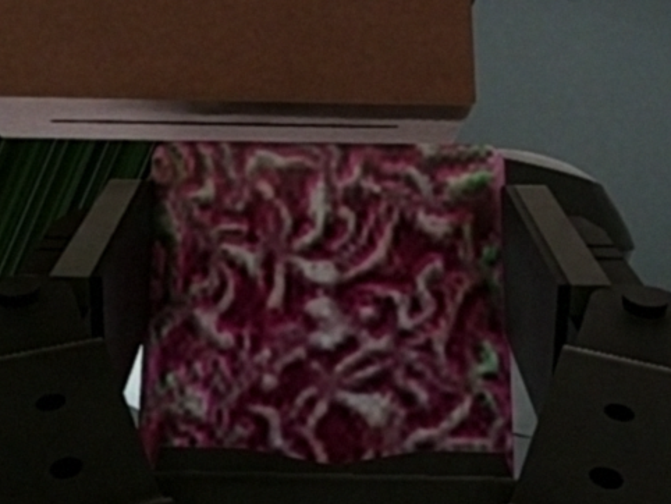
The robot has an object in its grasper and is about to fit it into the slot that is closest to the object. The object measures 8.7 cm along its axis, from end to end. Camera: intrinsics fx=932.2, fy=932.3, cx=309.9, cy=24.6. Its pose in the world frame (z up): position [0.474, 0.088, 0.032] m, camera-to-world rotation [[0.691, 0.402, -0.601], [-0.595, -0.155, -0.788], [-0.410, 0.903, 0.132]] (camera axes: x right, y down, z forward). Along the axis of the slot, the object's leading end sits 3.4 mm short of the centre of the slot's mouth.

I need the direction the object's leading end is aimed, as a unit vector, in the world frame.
[-0.52, -0.05, -0.85]
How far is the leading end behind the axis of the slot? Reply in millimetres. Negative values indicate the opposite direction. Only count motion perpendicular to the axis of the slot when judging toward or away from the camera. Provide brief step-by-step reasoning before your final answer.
Leading end at (327, 142), slot at (223, 123)
Gap along the axis ≈ 3.4 mm
Pushed straight in, it lands at (327, 122)
Its miss has a component of 4.9 px toward the viewer
Scale that way ≈ 1.59 px/mm
Offset = 4.9 / 1.59 = 3.1 mm
=> -3.1
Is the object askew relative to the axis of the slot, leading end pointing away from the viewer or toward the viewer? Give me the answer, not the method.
toward
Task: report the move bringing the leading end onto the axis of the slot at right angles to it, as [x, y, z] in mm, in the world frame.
[-13.1, 8.4, 7.9]
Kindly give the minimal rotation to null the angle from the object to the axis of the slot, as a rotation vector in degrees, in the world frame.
[-5, 4, 3]
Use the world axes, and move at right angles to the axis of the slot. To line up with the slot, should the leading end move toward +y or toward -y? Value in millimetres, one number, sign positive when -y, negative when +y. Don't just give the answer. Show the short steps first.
Move to the right ≈ -17.2 mm, along [0.68, -0.63, -0.37]
Move away from the viewer ≈ 3.1 mm, along [-0.45, -0.76, 0.47]
y: -17.2 × -0.63 + 3.1 × -0.76 = 8.5 mm
=> -8.5
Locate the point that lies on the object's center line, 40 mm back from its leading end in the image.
(324, 405)
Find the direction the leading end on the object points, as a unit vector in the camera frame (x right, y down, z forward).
[0.02, -0.97, 0.24]
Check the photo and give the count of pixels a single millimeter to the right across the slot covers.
6.0
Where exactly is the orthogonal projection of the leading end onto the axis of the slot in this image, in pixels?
(222, 143)
